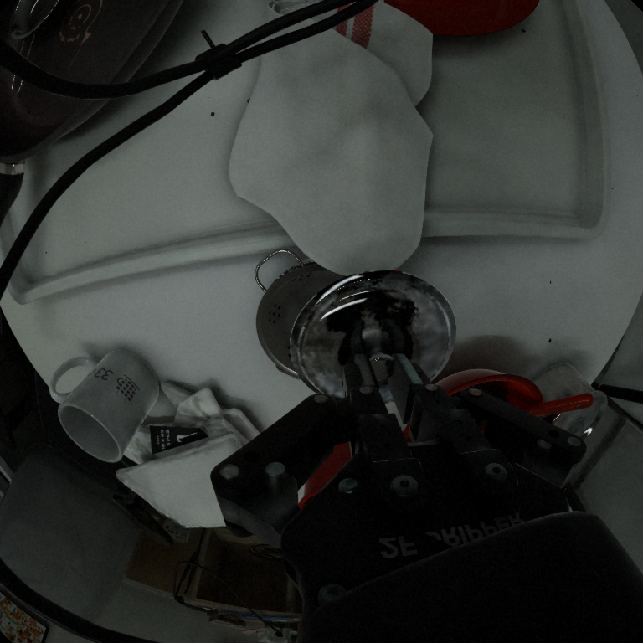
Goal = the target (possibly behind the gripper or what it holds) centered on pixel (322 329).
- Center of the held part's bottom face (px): (375, 348)
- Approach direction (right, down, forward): [0.03, -0.45, 0.89]
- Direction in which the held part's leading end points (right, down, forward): [-0.02, -0.54, 0.84]
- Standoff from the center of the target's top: 0.0531 m
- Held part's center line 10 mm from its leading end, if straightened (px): (377, 358)
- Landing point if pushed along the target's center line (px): (366, 309)
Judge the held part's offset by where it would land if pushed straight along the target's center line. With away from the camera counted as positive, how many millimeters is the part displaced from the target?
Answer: -13.0 mm
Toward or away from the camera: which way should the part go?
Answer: Away from the camera
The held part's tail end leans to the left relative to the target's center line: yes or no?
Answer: No
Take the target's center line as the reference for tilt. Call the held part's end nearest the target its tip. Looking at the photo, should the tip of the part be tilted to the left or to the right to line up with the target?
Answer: To the right.
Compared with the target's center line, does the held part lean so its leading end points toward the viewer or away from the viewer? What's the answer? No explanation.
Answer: Toward
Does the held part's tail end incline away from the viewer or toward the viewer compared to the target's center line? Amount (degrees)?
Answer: Away, 6°
